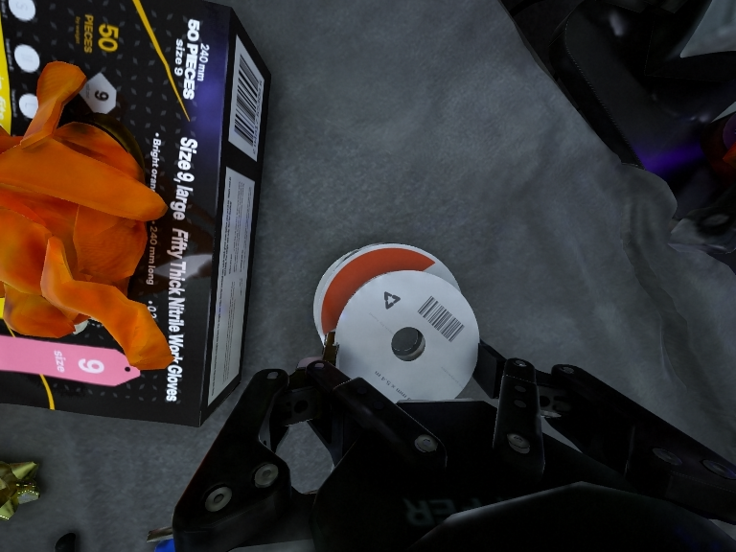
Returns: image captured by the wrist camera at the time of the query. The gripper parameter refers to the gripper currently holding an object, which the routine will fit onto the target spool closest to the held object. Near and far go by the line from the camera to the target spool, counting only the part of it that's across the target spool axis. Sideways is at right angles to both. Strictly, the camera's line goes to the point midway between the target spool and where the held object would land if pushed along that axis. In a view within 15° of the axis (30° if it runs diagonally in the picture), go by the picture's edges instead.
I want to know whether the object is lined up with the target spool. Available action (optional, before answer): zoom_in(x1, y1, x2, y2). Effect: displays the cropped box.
zoom_in(230, 210, 520, 500)
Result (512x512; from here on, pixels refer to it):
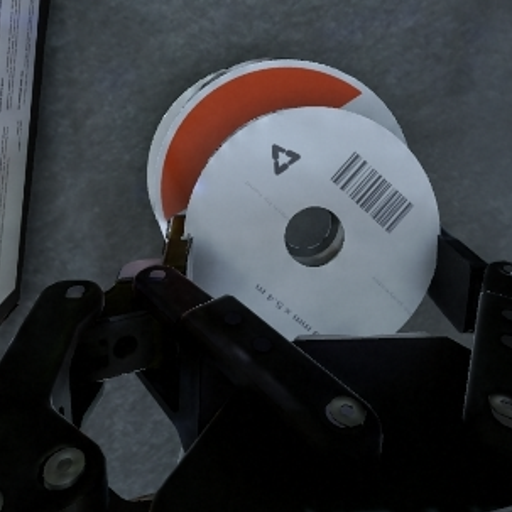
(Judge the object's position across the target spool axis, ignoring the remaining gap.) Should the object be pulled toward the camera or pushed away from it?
pulled
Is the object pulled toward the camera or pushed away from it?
pushed
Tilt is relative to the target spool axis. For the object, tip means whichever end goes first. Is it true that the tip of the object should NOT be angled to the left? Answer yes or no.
yes
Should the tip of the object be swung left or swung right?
It should be swung right.
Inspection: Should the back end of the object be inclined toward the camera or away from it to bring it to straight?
The back end should be inclined 7° away from the camera.
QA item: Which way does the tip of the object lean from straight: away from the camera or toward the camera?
The tip leans 7° away from the camera.
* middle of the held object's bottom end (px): (303, 221)
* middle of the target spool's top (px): (285, 191)
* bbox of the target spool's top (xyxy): [153, 59, 413, 311]
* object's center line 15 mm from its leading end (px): (313, 232)
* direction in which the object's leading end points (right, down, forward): [-0.07, -0.01, 1.00]
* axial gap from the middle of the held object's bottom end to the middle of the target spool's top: 8.8 mm
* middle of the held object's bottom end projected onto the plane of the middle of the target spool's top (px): (299, 212)
